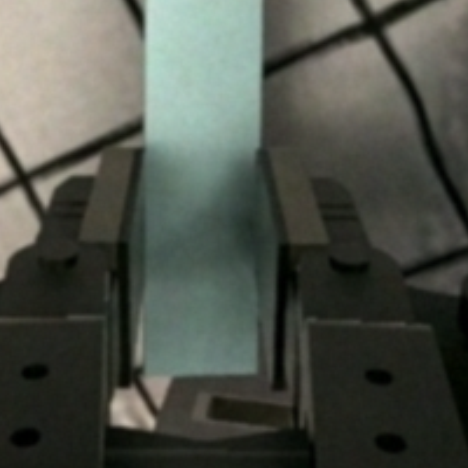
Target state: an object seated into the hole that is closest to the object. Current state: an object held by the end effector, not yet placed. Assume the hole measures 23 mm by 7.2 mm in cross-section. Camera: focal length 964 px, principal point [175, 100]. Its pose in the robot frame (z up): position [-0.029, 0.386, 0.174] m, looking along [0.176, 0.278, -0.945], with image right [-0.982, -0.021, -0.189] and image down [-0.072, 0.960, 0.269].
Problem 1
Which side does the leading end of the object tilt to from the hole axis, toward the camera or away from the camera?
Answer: toward

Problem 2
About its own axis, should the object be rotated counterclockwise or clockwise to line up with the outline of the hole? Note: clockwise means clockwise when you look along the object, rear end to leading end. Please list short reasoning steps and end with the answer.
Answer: Across its leading end, its midline runs from [143, 373] to [256, 370]
Matched to the hole, that would run from [144, 367] to [257, 376]
So it's rolled about 16° counterclockwise
Answer: clockwise

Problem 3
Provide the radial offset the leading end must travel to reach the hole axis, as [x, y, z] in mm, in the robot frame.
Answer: [-12.8, 0.0, -1.7]

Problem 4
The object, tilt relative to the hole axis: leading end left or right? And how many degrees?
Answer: 2° right

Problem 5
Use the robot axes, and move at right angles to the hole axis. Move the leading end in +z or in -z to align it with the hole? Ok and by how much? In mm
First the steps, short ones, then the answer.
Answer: Move right ≈ 12.9 mm, along [-0.99, 0.00, -0.10]
Move away from the camera ≈ 0.4 mm, along [0.10, 0.00, -0.99]
z: 12.9 × -0.1 + 0.4 × -0.99 = -1.7 mm
Answer: 1.7 mm -z

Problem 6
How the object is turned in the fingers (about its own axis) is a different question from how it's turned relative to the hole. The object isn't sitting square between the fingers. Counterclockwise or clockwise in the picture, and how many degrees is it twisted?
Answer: Counterclockwise, 7°

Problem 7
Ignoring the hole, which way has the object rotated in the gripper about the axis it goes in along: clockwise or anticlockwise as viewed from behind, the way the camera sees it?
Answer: anticlockwise
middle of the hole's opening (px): [274, 415]
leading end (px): [200, 371]
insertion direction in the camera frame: [-0.02, 0.96, 0.28]
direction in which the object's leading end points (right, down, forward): [-0.01, 1.00, 0.08]
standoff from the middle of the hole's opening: 7.8 mm
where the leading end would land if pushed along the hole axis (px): [198, 411]
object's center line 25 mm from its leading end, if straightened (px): [204, 234]
